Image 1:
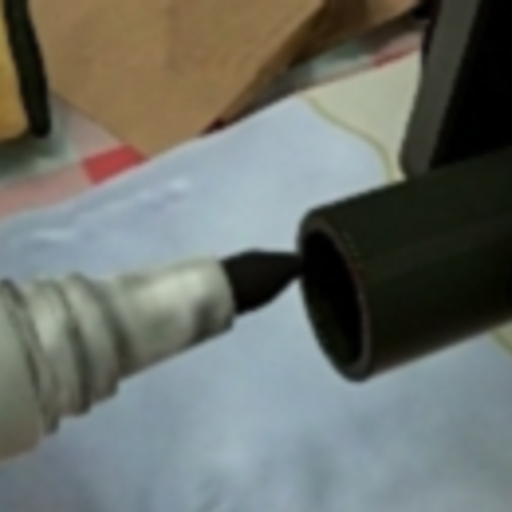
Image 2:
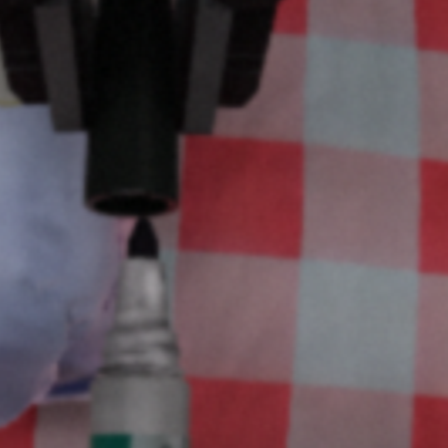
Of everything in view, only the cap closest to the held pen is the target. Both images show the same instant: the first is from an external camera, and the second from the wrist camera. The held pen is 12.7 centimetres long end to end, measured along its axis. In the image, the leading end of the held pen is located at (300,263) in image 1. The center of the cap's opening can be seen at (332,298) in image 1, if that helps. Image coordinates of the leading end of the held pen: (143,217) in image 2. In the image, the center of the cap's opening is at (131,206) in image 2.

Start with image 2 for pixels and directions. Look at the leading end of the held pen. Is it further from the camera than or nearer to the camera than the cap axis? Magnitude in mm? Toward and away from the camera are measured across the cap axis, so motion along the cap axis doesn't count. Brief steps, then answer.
Image 2: leading end at (143,217), cap at (131,206)
Image 1: leading end at (300,263), cap at (332,298)
Let g be the gap along the axis, d the offset away from image 2's camera, and s the offset to the right in image 2
s ≈ 1.9 mm
In image 2 it looks 1.9 mm out along the axis: 0.96 g + 0.27 d = 1.9
In image 1 it looks -3.8 mm across the axis (down is positive): 0.71 d + 0.7 s = -3.8
Solving: g = 4.0 mm, d = -7.2 mm
Answer: 7.2 mm nearer
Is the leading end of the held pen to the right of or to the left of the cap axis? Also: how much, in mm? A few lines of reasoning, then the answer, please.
Leading end at (143,217), cap at (131,206)
Gap along the axis ≈ 4.0 mm
Pushed straight in, it lands at (143,194)
Its miss has a component of 11.7 px to the right
Scale that way ≈ 6.07 px/mm
Offset = 11.7 / 6.07 = 1.9 mm
Answer: 1.9 mm right
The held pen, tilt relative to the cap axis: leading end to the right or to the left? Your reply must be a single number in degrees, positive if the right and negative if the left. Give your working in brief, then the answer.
Leading end at (143,217)
30 mm back along its center line: (140,402)
If it were straight, that would be at (141,402)
The difference has a component of 0.7 px to the left
At about 6.36 px/mm, that's 0.7 / 6.36 = 0.1 mm
Its tail end leans asin(0.1 / 30) = 0° that way
Answer: 0
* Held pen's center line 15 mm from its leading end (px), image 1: (139,319)
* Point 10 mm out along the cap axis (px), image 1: (230,335)
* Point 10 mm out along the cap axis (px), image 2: (130,263)
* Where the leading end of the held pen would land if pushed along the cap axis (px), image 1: (344,247)
